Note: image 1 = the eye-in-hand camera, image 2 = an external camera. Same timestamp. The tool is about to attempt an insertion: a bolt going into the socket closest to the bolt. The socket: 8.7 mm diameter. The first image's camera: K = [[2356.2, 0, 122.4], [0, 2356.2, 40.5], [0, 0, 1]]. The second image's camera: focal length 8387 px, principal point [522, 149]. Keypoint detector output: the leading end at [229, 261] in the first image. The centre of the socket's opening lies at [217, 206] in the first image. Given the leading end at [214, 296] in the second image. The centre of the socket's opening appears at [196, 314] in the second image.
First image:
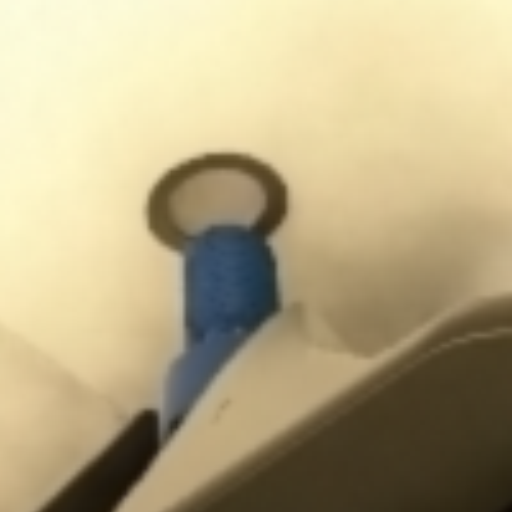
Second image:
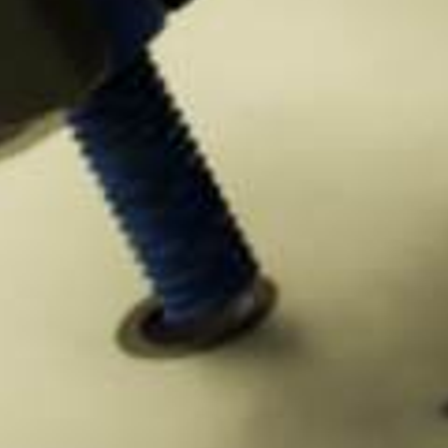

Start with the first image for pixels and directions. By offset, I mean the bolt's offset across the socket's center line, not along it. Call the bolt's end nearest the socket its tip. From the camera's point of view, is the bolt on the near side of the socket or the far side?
The far side.
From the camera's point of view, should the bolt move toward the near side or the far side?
Toward the near side.
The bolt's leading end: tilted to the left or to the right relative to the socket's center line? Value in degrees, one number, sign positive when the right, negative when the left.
4
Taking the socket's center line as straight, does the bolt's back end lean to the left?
Yes
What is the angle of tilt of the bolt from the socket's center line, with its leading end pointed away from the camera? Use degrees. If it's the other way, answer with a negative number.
13
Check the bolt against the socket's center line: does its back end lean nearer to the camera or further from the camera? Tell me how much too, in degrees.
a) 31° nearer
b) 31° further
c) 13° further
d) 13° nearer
d
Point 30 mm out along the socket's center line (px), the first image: [265, 468]
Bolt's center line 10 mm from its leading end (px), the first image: [233, 325]
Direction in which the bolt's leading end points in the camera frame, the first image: [0.01, -0.45, 0.89]
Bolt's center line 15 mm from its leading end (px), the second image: [124, 121]
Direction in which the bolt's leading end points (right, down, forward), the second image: [0.43, 0.86, 0.27]
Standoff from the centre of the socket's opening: 2.8 mm
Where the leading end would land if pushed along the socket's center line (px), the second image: [225, 328]
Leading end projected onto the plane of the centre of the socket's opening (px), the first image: [225, 239]
